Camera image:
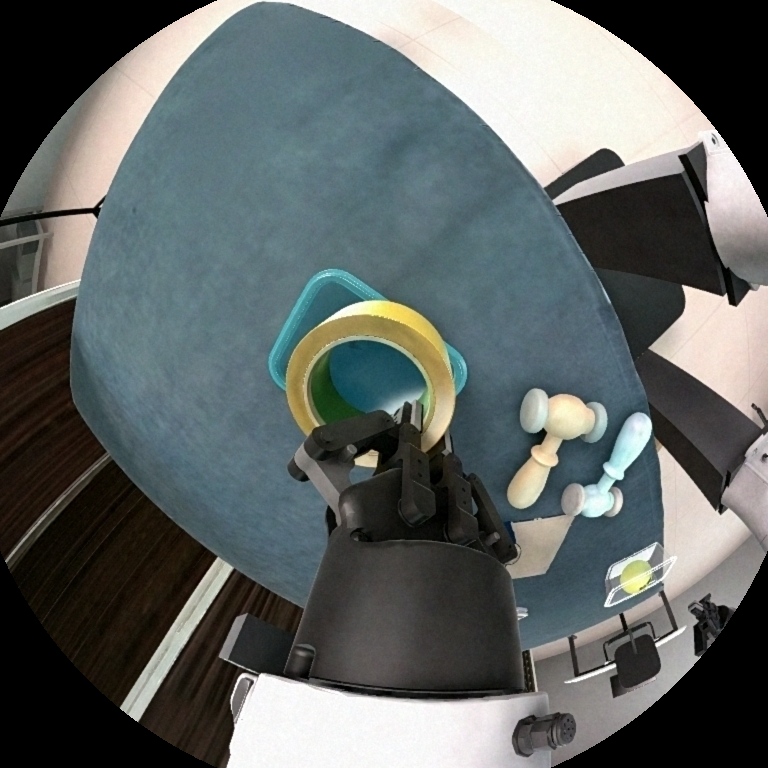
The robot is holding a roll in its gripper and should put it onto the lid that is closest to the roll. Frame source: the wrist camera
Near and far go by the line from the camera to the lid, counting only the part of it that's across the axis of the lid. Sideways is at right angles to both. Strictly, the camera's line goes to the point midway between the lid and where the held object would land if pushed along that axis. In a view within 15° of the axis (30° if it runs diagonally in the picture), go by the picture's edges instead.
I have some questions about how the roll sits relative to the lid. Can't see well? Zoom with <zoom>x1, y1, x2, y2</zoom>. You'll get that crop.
<zoom>150, 100, 600, 550</zoom>
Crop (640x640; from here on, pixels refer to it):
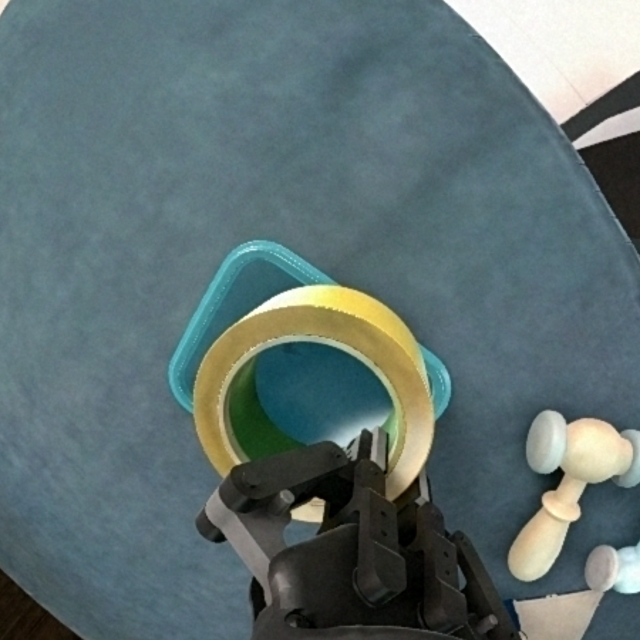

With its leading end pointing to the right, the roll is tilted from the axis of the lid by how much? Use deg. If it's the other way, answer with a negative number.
0.0

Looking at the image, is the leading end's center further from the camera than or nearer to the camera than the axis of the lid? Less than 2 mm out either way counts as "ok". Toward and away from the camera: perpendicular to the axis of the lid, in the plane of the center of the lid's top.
Nearer

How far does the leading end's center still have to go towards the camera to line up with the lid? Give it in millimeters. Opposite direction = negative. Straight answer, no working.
-10.1

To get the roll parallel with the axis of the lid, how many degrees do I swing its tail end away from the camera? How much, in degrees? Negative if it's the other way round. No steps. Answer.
-0.4

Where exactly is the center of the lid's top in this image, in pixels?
[299, 388]

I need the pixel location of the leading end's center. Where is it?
[324, 385]

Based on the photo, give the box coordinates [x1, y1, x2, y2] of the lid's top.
[160, 231, 462, 512]

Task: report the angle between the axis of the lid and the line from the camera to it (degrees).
25.8

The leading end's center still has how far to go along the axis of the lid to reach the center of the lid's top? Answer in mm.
5.3 mm

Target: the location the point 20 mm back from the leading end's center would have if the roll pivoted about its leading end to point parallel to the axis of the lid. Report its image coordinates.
[318, 401]

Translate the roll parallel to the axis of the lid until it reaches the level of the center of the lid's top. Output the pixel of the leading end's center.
[325, 381]

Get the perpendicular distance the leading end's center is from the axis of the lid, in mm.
15.6
